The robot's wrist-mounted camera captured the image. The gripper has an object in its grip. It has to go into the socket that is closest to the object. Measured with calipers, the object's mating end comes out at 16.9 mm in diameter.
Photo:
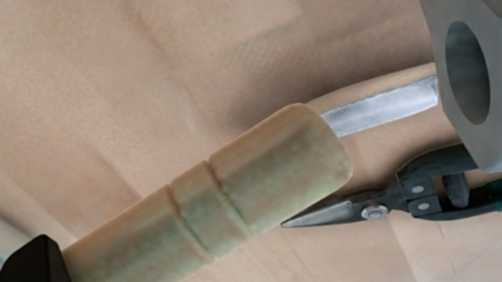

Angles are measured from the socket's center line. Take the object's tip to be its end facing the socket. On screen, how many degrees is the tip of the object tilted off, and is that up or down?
23°, up
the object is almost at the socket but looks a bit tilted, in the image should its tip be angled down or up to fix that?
its tip should be angled down.
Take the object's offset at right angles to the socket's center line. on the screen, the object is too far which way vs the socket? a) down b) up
a
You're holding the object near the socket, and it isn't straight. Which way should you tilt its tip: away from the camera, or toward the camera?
toward
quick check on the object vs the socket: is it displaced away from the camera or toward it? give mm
toward the camera, 6 mm
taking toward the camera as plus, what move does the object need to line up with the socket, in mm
-6 mm
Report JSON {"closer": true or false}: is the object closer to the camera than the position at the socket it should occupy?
{"closer": true}
